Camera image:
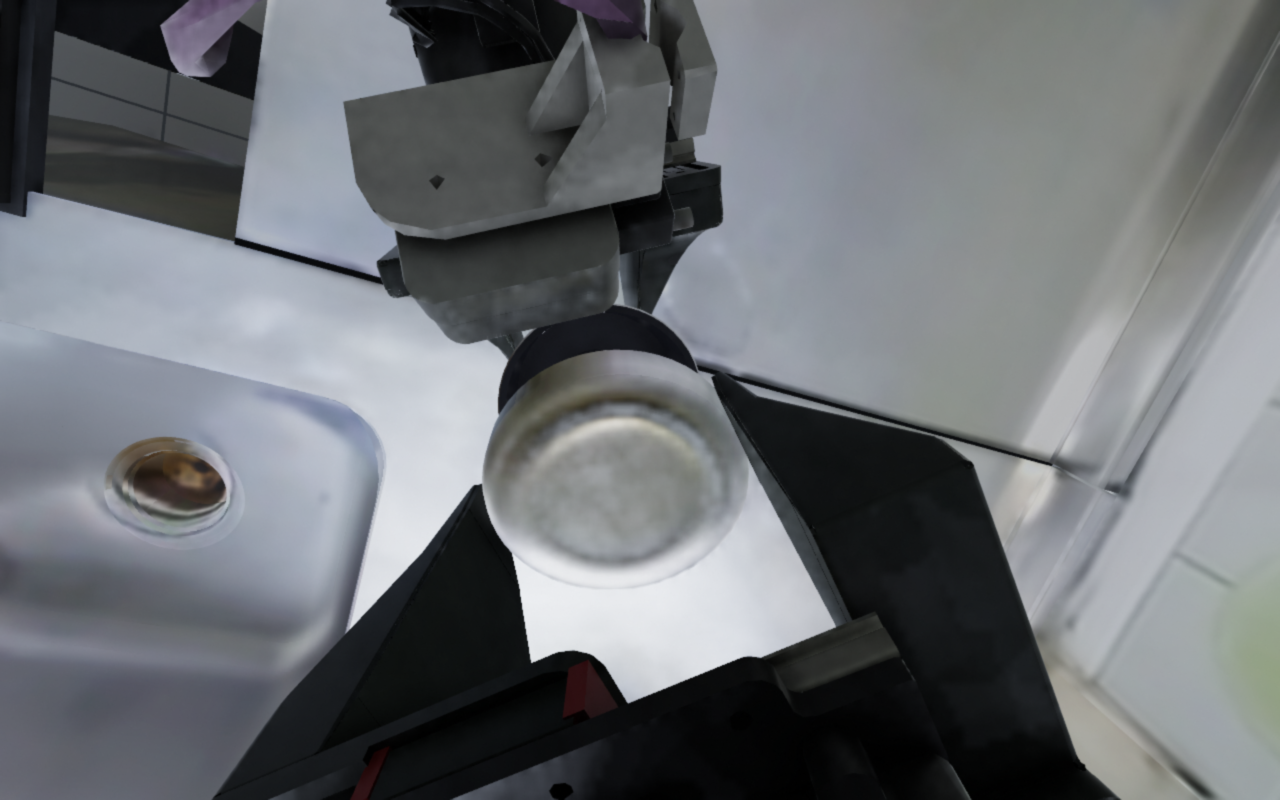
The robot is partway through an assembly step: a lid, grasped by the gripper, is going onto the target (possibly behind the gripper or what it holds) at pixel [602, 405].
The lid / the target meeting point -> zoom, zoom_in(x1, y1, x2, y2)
zoom_in(340, 190, 860, 710)
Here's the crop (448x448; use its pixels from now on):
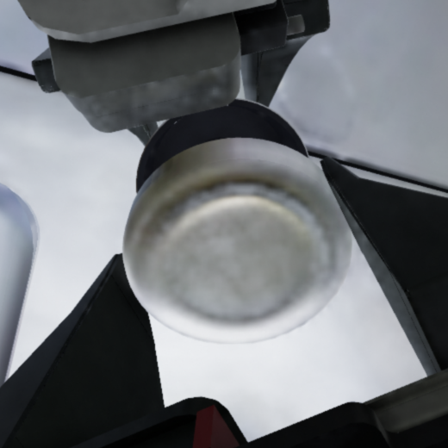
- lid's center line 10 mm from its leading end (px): (240, 257)
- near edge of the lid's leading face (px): (204, 142)
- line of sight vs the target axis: 20°
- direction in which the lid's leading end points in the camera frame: [-0.09, -0.47, 0.88]
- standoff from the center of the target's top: 32.0 mm
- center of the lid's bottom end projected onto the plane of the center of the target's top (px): (226, 200)
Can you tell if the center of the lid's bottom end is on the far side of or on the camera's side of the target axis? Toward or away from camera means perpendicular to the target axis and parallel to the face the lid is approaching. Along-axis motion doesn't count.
far side
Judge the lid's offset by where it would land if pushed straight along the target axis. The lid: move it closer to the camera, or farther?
Closer
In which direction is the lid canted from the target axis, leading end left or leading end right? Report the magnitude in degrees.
right, 7°
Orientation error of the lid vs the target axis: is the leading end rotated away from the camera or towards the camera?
towards
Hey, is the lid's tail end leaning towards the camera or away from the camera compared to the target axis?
away
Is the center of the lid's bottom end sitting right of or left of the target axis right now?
left
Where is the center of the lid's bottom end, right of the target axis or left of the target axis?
left
